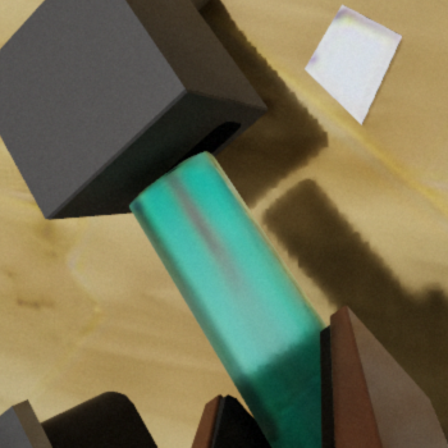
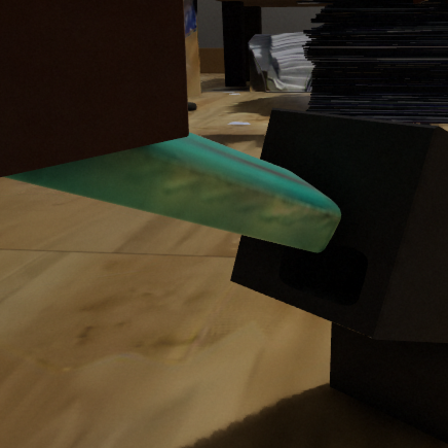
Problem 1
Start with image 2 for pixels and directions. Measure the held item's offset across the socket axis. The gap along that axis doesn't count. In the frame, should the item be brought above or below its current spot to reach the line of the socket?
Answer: Below
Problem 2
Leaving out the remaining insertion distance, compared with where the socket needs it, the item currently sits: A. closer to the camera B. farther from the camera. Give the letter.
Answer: B
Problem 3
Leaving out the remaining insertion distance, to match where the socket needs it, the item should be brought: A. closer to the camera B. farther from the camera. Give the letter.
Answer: A
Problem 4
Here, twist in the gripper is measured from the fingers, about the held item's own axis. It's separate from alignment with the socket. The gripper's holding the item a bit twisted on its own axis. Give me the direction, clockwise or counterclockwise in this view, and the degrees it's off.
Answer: Clockwise, 12.4°
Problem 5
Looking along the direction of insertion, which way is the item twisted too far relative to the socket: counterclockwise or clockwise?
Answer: clockwise
